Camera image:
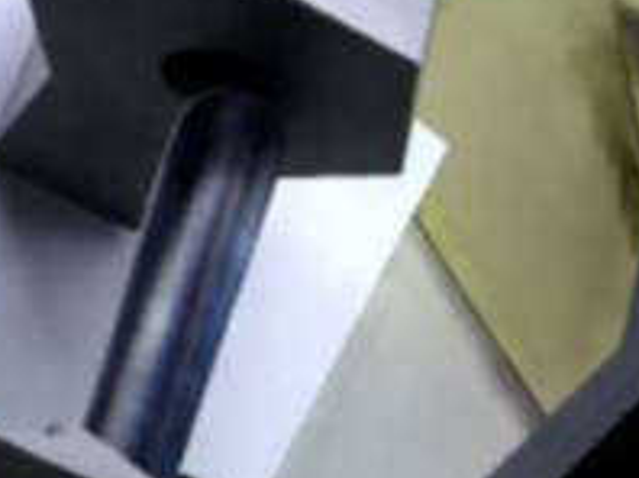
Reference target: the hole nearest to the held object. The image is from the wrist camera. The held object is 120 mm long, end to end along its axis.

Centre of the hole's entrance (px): (217, 82)
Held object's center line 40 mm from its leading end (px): (146, 392)
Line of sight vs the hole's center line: 62°
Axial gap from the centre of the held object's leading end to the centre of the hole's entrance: 1.3 mm
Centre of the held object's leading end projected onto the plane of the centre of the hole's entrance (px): (240, 104)
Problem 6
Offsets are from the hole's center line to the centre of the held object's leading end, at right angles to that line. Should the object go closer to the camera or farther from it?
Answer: Closer
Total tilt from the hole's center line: 1°
